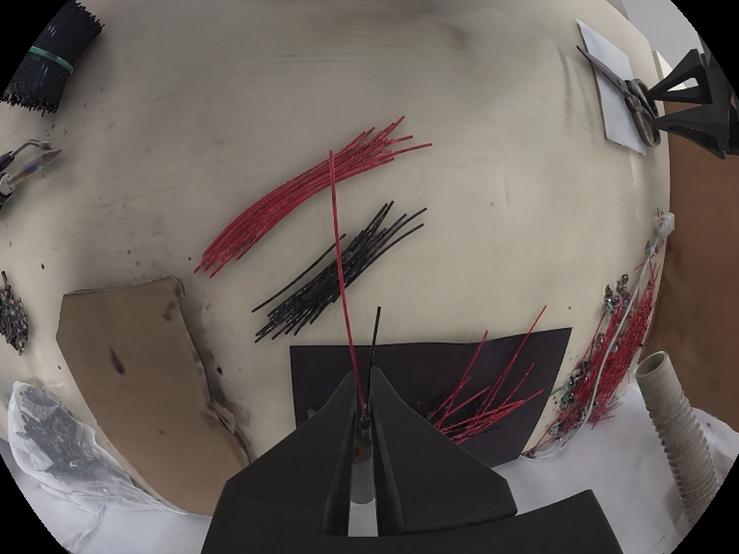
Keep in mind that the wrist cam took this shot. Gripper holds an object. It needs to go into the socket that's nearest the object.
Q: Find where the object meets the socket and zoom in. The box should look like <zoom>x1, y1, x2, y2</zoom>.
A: <zoom>310, 380, 410, 480</zoom>
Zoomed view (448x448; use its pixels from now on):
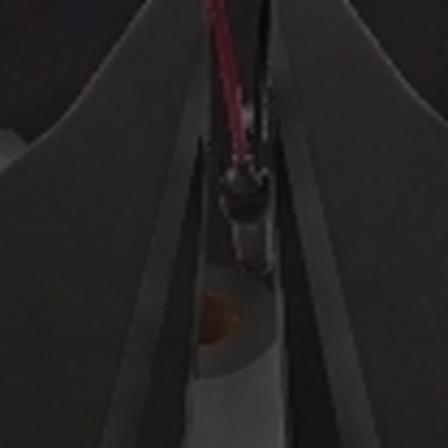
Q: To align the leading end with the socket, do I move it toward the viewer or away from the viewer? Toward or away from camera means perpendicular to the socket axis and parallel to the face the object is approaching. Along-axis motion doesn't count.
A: Toward
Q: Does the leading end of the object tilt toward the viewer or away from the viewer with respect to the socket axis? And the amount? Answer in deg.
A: 5° away
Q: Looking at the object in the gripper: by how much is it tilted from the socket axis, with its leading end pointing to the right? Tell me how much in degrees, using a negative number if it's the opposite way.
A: 1
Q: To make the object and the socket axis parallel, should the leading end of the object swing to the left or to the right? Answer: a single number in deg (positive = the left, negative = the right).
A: 1
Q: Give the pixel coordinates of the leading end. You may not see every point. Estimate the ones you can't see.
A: x=256, y=266
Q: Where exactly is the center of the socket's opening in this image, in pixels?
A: x=201, y=319
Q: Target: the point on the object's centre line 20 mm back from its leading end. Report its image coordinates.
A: x=242, y=150
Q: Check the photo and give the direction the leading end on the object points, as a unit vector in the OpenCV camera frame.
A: [0.07, 0.93, 0.35]
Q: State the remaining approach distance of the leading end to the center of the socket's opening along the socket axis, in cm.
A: 0.04 cm
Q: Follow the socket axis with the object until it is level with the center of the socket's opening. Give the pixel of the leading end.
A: x=257, y=269
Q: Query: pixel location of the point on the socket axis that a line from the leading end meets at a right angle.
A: x=200, y=317
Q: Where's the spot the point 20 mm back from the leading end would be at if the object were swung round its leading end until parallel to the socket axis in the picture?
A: x=242, y=137
